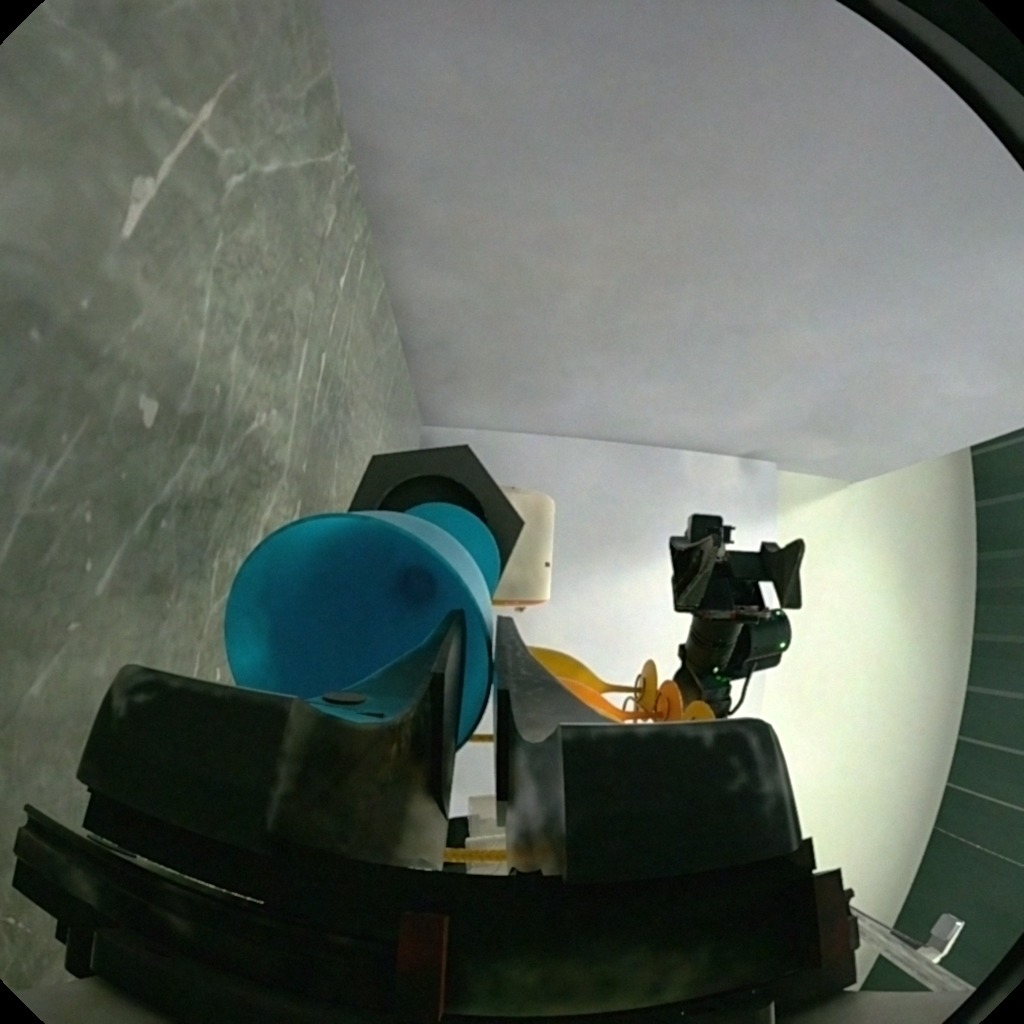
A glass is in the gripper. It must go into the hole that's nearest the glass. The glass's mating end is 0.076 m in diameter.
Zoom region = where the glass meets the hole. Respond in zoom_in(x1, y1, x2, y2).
zoom_in(260, 300, 590, 630)
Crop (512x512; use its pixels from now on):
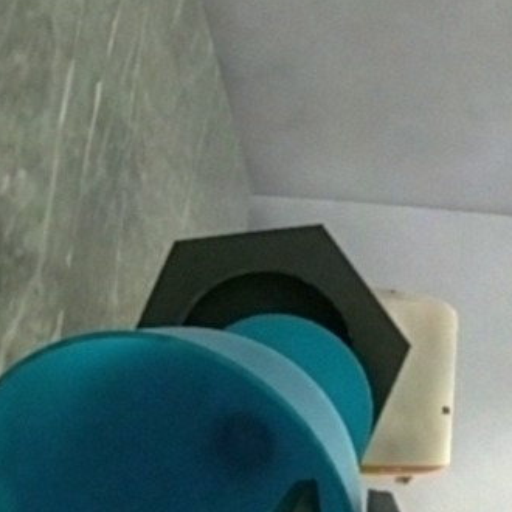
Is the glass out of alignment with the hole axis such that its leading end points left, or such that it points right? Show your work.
Leading end at (276, 410)
50 mm back along its center line: (251, 435)
If it were straight, that would be at (263, 421)
The difference has a component of 12.6 px left
At about 3.01 px/mm, that's 12.6 / 3.01 = 4.2 mm
Its back end leans asin(4.2 / 50) = 5° that way, so its leading end points right
=> Right
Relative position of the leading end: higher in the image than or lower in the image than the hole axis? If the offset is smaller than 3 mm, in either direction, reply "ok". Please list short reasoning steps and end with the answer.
Leading end at (276, 410), hole at (259, 362)
Gap along the axis ≈ 11.3 mm
Pushed straight in, it lands at (278, 408)
Its miss has a component of 46.5 px toward the bottom of the picture
Scale that way ≈ 2.43 px/mm
Offset = 46.5 / 2.43 = 19.1 mm
=> Lower
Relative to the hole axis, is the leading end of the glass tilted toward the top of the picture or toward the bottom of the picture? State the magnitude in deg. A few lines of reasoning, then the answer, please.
Leading end at (276, 410)
50 mm back along its center line: (251, 435)
If it were straight, that would be at (263, 421)
The difference has a component of 14.6 px toward the bottom of the picture
At about 3.02 px/mm, that's 14.6 / 3.02 = 4.8 mm
Its back end leans asin(4.8 / 50) = 6° that way, so its leading end points toward the top of the picture
=> 6 degrees up
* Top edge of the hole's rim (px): (260, 268)
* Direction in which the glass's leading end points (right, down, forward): [0.01, -0.06, 1.00]
